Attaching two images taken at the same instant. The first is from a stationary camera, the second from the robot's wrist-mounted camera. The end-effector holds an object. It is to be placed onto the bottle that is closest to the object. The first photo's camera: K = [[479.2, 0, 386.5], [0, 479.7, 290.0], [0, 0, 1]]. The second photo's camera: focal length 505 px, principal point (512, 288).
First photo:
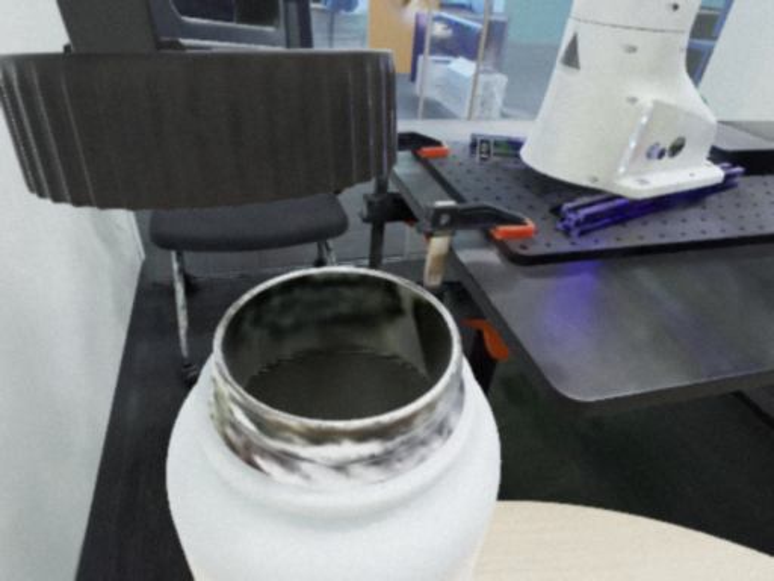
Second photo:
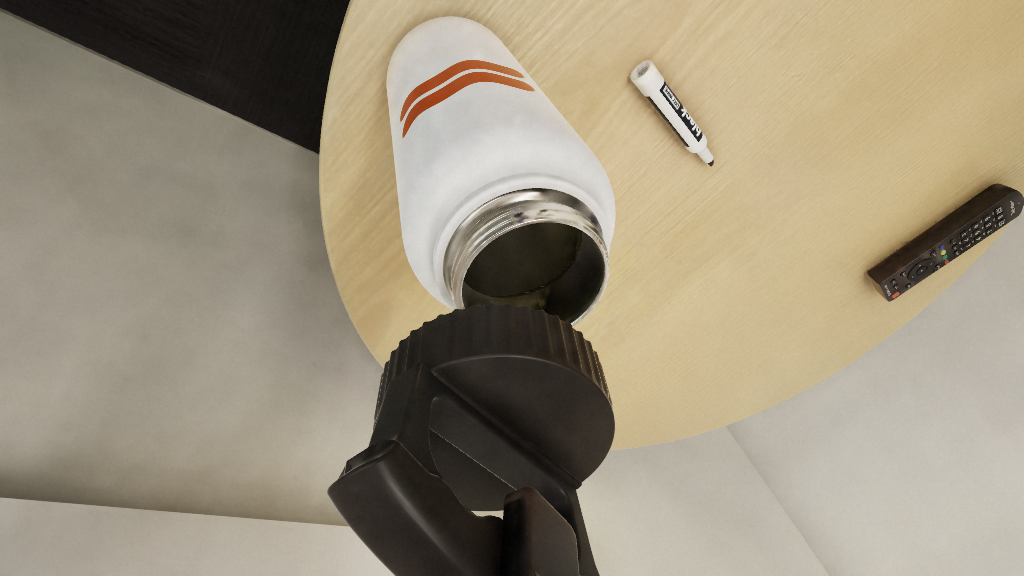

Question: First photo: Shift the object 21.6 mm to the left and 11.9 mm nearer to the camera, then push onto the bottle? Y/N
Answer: No. That move goes the wrong way. Swing the object's rear end 3° to the right and 9° nearer to the camera, pivoting on its leading end. Shift the object 21.6 mm to the right and 11.9 mm nearer to the camera. Then push it straight on.
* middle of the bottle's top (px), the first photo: (340, 329)
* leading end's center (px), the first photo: (229, 163)
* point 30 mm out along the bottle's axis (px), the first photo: (341, 214)
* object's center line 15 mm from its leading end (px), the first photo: (217, 84)
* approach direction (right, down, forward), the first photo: [-0.06, 0.82, 0.57]
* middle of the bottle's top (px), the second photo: (535, 287)
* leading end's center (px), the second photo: (493, 390)
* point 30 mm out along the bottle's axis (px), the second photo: (559, 344)
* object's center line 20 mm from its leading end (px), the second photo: (495, 443)
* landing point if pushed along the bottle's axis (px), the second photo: (474, 314)
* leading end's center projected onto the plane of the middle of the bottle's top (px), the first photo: (247, 305)
